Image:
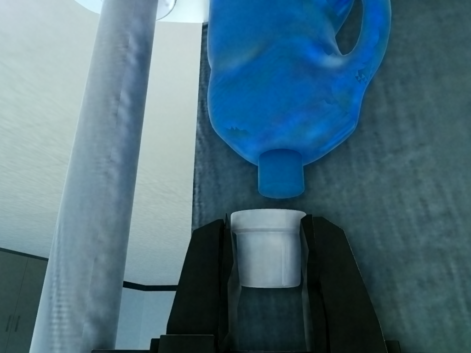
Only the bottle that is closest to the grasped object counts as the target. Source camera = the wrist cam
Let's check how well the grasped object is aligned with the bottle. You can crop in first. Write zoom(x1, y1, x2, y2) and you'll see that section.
zoom(190, 170, 340, 320)
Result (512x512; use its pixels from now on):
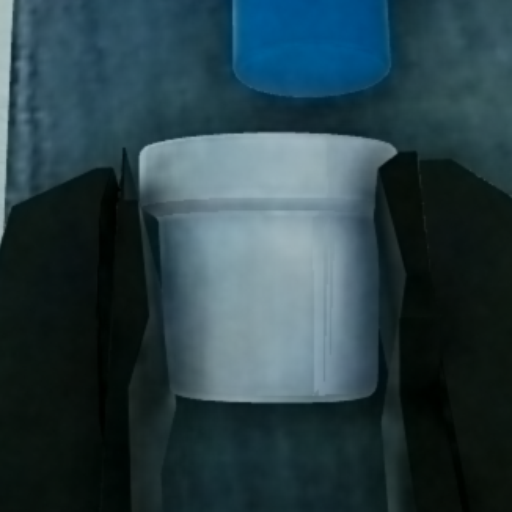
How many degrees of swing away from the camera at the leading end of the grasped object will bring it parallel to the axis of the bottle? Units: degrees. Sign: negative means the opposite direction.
10
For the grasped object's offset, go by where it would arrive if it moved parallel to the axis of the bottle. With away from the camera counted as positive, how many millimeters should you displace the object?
-3.4 mm
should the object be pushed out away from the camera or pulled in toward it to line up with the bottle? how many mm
pulled in toward the camera, 3.4 mm
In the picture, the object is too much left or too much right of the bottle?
Too much left
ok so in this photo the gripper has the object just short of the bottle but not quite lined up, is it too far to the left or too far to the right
too far to the left
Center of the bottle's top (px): [311, 72]
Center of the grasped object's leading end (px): [267, 149]
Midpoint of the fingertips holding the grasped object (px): [267, 195]
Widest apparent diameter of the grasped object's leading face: 256 px
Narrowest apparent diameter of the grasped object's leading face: 32 px
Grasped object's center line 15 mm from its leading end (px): [270, 303]
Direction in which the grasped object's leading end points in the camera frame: [0.00, -0.97, 0.23]
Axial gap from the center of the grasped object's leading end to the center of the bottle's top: 6.8 mm
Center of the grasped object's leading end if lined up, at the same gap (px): [313, 138]
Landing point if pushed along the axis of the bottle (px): [266, 85]
